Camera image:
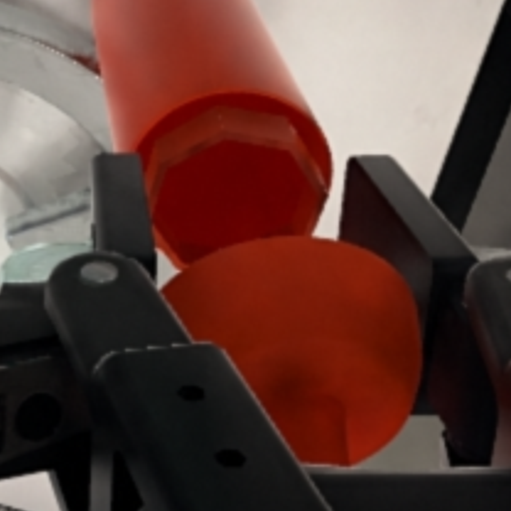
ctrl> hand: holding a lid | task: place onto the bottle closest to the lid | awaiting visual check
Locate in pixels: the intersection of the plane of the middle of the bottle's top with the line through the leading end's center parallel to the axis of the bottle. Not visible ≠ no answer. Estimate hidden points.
(236, 181)

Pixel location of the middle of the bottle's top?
(233, 209)

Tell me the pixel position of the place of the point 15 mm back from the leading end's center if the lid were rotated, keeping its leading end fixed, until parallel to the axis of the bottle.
(295, 420)

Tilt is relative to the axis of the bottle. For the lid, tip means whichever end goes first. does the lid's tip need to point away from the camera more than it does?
yes

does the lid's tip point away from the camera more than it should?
no

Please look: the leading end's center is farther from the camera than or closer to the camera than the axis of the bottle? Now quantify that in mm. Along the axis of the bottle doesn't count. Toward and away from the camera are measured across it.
Closer, 5 mm

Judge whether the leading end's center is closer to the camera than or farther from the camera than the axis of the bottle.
Closer

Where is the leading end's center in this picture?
(274, 333)

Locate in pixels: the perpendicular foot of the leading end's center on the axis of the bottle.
(269, 363)

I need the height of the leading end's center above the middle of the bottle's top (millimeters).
35 mm

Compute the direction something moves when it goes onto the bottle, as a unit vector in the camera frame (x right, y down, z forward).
[0.04, -0.50, 0.86]

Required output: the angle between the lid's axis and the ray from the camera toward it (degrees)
50°

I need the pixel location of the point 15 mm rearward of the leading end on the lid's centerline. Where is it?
(296, 431)

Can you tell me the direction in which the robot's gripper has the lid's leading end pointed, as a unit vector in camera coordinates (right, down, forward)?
[0.01, -0.61, 0.79]
